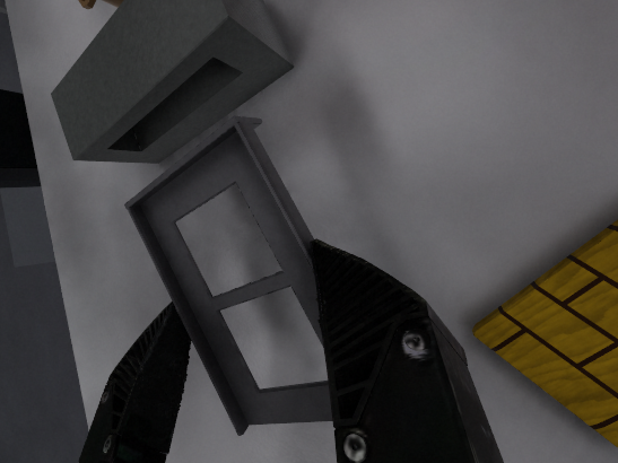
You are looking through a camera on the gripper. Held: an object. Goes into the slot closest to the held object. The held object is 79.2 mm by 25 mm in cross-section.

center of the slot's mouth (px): (170, 113)
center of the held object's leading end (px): (186, 164)
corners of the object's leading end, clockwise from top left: (123, 204), (234, 115), (260, 118), (155, 197)
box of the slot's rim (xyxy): [107, 56, 243, 151]
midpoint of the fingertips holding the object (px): (246, 249)
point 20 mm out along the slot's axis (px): (183, 147)
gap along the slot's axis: 0.032 m
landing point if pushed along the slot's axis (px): (164, 107)
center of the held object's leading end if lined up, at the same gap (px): (191, 168)
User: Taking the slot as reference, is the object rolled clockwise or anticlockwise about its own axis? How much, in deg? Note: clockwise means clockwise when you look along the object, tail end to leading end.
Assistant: anticlockwise, 1°
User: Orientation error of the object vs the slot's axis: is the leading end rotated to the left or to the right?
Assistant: left
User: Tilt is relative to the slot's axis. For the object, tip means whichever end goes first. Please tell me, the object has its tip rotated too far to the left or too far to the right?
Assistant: Too far to the left.
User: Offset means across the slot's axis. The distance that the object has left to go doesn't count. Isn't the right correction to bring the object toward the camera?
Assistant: No
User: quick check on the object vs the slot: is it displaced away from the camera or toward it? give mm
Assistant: toward the camera, 8 mm
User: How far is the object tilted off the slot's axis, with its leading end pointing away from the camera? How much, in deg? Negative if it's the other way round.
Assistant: -2
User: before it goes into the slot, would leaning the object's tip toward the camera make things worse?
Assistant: yes
